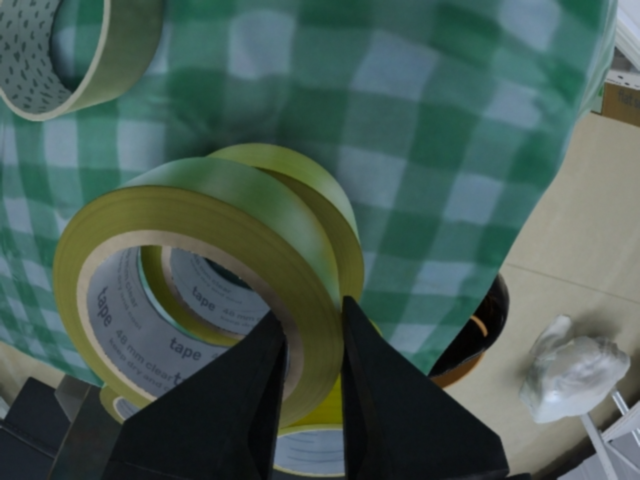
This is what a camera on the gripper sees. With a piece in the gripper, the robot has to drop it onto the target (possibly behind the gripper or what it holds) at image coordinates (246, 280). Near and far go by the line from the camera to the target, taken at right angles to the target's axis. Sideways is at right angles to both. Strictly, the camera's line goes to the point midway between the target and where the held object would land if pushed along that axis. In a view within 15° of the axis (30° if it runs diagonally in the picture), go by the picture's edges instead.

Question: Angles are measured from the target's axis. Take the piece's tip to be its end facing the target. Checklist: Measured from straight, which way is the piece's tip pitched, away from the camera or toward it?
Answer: The tip is pitched 5° away from the camera.
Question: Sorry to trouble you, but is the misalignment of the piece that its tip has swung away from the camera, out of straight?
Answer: Yes
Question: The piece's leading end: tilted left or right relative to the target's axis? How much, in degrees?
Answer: 3° right
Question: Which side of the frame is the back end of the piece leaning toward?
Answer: Left
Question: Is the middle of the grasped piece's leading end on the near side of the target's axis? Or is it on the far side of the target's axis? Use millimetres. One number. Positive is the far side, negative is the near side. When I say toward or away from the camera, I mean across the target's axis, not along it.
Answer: 0
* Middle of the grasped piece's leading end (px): (213, 281)
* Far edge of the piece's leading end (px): (189, 357)
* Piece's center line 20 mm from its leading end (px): (199, 307)
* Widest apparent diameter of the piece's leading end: 238 px
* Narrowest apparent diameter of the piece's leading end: 199 px
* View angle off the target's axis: 39°
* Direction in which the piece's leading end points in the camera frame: [0.00, -0.41, 0.91]
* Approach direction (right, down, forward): [0.00, -0.50, 0.86]
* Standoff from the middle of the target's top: 9 mm
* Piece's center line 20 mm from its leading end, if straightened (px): (200, 311)
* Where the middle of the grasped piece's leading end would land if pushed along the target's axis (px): (218, 269)
